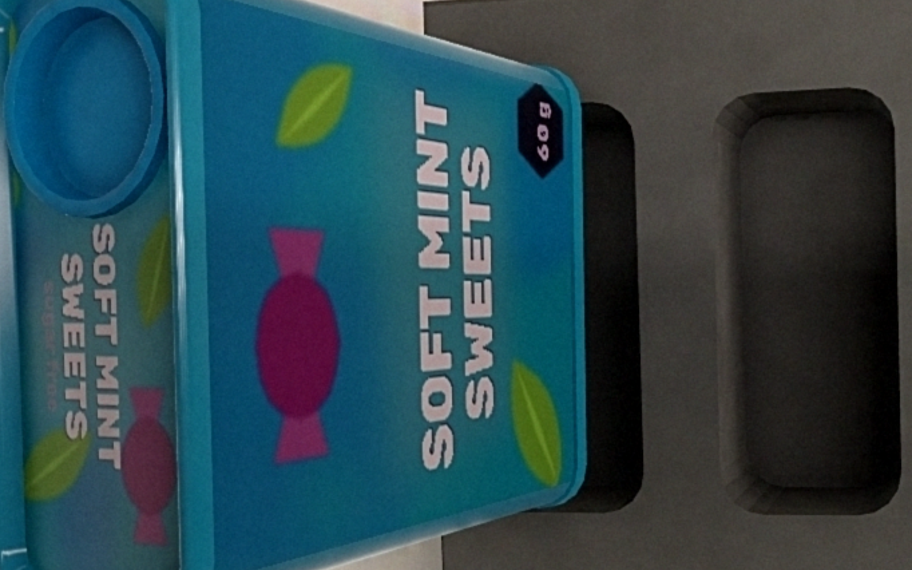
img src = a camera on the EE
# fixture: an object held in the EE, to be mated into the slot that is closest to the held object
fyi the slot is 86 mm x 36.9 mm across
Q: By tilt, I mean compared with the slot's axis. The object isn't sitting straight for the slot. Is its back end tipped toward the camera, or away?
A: Away
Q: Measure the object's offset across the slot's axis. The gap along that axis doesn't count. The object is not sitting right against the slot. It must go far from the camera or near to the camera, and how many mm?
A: Near to the camera, by 4 mm.
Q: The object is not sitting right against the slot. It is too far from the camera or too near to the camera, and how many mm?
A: Too far from the camera, by 4 mm.
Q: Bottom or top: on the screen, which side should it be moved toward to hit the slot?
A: bottom
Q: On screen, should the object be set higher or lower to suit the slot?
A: lower
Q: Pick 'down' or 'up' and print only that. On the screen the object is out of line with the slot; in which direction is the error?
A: up
